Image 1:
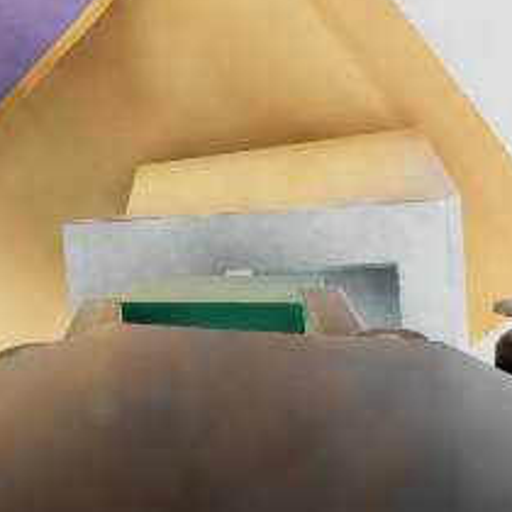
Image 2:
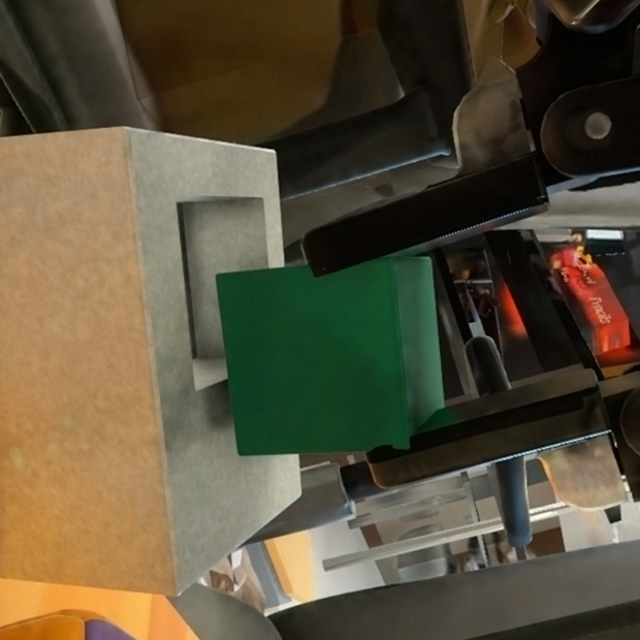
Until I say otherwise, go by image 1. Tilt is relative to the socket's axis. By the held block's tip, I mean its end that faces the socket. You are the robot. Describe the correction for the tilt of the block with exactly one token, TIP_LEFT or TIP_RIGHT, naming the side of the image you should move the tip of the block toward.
TIP_RIGHT

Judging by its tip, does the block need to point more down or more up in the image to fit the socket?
down

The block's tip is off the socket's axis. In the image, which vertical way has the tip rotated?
Up

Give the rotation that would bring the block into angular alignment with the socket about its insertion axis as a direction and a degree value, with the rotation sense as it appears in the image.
anticlockwise 3 deg

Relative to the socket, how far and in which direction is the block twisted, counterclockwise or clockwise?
It's twisted 3° clockwise.

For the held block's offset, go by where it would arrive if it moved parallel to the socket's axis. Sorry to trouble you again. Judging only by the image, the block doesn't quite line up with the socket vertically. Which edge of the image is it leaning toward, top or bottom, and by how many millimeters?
Bottom, 0.6 mm

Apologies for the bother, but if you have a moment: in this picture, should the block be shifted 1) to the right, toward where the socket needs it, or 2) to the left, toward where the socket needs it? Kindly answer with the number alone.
1
